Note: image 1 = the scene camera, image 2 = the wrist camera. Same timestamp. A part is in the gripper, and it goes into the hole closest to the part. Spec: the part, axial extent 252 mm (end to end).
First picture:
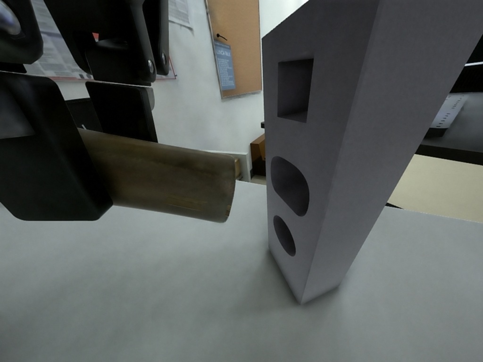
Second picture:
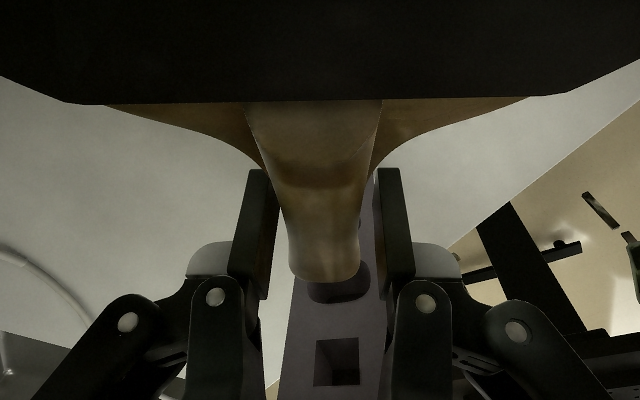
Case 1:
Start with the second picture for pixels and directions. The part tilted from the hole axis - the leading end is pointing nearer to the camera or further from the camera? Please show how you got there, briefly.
If it were straight, the part would be seen about 43° from end-on
It's seen about 20° from end-on
Its rear end leans 43 - 20 = 23° nearer to the camera, so its leading end points further from the camera
Answer: further
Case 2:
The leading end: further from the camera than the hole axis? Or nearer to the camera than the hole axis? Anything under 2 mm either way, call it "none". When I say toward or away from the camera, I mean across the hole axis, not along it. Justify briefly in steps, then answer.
The second picture: leading end at (324, 255), hole at (338, 279)
The first picture: leading end at (230, 187), hole at (286, 184)
Let g be the gap along the axis, d the offset away from the second picture's camera, and s the offset to the right in the second picture
s ≈ -2.3 mm
In the second picture it looks 12.5 mm out along the axis: 0.62 g + 0.78 d + 0.01 s = 12.5
In the first picture it looks 24.2 mm out along the axis: 0.89 g + 0.17 d + 0.43 s = 24.2
Solving: g = 29.8 mm, d = -7.6 mm
Answer: nearer
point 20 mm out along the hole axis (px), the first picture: (251, 195)
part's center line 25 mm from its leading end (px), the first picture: (175, 178)
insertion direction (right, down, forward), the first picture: [0.94, -0.26, 0.20]
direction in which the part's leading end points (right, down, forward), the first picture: [0.97, 0.16, 0.17]
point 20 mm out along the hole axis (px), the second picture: (329, 256)
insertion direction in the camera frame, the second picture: [0.26, 0.75, 0.61]
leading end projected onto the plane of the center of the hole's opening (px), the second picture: (338, 292)
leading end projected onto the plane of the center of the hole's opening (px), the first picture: (286, 171)
